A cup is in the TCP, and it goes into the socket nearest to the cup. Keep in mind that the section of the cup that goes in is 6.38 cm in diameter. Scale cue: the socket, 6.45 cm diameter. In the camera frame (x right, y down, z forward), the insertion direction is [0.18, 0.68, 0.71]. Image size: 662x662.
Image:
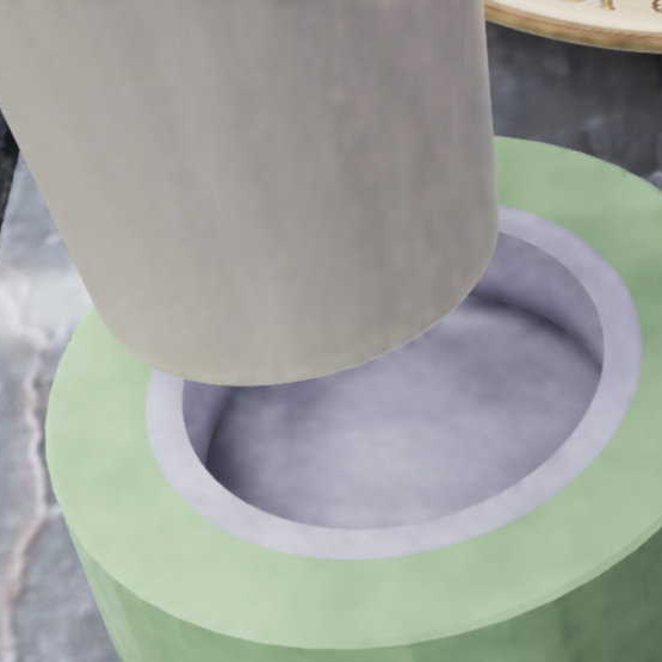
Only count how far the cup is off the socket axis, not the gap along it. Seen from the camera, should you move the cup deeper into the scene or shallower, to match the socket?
Shallower
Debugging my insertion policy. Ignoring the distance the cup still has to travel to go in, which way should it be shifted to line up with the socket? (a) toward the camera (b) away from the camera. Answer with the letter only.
a
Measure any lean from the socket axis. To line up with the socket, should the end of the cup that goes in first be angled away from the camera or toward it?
away
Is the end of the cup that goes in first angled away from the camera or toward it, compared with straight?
toward
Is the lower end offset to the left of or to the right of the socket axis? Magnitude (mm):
9.3 mm left
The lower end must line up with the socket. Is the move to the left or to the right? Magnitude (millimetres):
9.3 mm right
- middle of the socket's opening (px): (391, 368)
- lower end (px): (299, 264)
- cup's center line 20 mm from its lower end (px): (270, 153)
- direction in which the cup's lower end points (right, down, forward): [0.20, 0.76, 0.62]
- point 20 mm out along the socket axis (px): (367, 272)
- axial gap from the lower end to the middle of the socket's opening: 18.0 mm
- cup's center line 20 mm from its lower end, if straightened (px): (272, 163)
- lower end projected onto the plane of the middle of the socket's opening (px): (323, 350)
